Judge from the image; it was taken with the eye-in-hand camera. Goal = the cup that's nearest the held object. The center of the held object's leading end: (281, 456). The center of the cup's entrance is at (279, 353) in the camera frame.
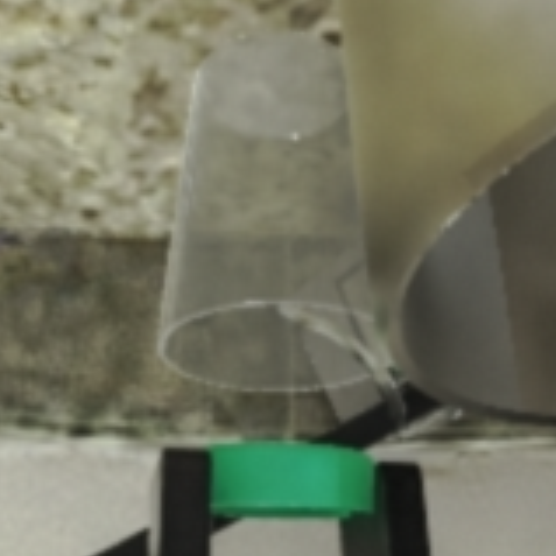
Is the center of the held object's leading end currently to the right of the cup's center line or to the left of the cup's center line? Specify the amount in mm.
Right, 0.3 mm
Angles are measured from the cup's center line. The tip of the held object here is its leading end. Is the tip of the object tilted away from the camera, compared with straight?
No
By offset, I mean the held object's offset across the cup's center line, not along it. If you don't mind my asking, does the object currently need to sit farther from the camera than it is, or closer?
farther
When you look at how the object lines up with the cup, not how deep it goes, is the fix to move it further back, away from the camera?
Yes
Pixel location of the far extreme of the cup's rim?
(280, 390)
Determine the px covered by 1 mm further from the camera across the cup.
1.7
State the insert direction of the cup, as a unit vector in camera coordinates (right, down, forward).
[0.01, -0.90, 0.43]
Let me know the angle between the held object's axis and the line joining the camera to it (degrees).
82°
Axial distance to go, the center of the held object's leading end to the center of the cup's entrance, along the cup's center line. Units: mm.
30.0 mm
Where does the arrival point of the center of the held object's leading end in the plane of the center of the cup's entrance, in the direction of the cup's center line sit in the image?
(280, 290)
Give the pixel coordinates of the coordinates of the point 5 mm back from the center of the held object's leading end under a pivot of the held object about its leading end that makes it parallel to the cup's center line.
(281, 486)
